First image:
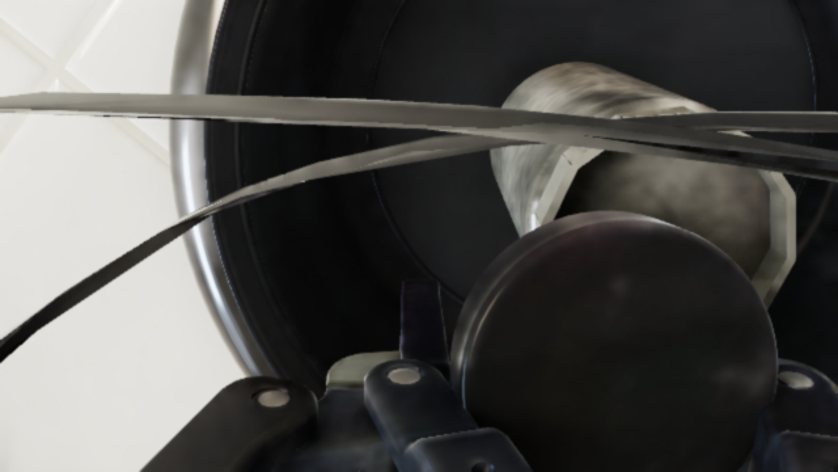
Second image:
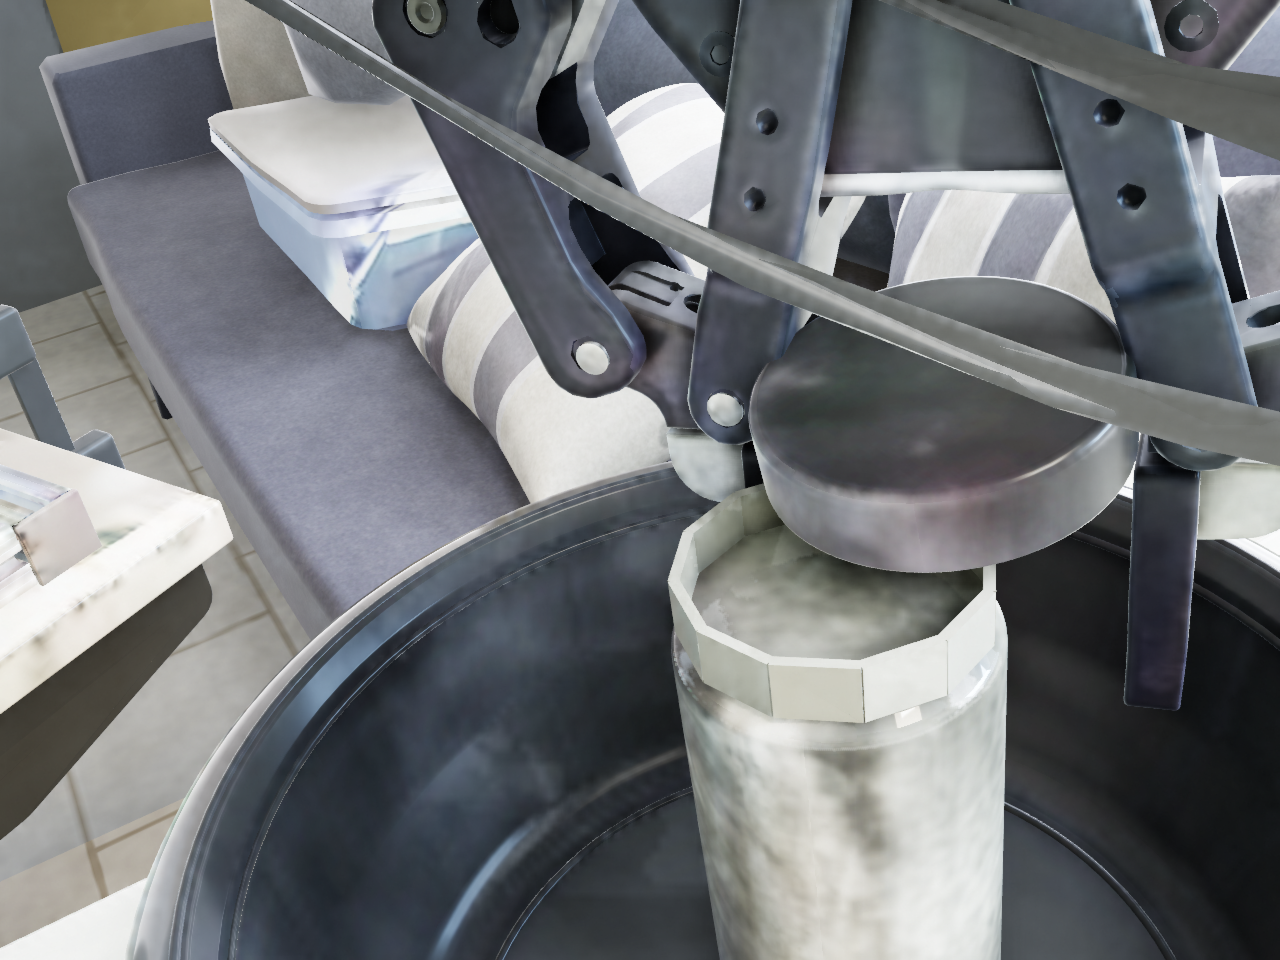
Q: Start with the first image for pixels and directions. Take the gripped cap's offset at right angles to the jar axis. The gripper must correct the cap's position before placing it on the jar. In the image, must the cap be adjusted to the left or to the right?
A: To the right
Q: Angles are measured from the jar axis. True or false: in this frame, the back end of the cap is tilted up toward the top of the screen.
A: True
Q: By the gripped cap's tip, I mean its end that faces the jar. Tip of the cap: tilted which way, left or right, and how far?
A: 5° to the left
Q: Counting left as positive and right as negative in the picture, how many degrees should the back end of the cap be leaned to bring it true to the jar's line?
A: 5°
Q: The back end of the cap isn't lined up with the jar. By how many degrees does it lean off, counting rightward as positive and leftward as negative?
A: +5°
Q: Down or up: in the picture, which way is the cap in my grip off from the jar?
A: down
